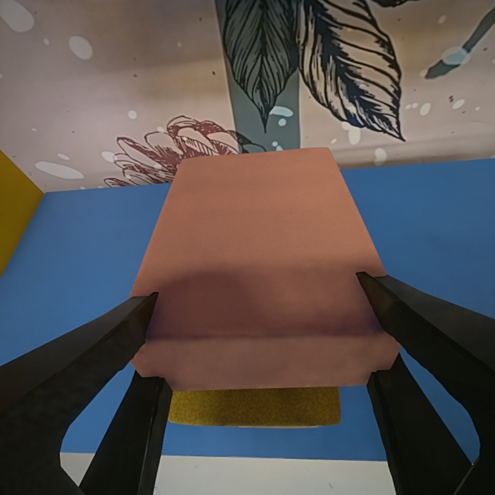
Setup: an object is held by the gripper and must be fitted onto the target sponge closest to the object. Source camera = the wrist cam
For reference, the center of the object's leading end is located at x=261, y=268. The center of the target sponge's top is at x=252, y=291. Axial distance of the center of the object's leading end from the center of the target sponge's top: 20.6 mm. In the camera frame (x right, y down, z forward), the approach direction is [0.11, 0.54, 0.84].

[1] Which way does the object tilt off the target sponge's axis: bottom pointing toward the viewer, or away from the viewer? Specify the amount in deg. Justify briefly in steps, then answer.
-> Bottom at x=261, y=268
30 mm back along its center line: x=255, y=210
If it were straight, that would be at x=255, y=225
The difference has a component of 17.1 px away from the viewer
At about 2.27 px/mm, that's 17.1 / 2.27 = 7.5 mm
Its upper end leans asin(7.5 / 30) = 14° that way, so its bottom points toward the viewer
Answer: toward, 14°
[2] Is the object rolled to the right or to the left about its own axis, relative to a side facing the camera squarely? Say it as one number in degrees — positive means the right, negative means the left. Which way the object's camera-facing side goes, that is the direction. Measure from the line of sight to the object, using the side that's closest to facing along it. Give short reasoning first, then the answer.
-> Across its bottom, its midline runs from x=181, y=273 to x=345, y=262
Square to the camera, that would run from x=180, y=277 to x=344, y=259
So it's rolled about 3° to the left
Answer: -3
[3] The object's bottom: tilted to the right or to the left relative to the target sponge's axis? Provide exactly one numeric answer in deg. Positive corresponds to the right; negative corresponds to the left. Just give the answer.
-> -3
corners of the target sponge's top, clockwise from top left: x=193, y=208, x=308, y=198, x=347, y=425, x=169, y=429
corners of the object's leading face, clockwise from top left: x=196, y=207, x=323, y=197, x=386, y=386, x=152, y=394
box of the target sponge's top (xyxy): [169, 198, 347, 429]
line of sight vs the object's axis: 44°
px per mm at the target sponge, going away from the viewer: 1.9
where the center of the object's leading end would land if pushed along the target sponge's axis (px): x=264, y=289
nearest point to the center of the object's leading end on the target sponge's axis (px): x=247, y=271
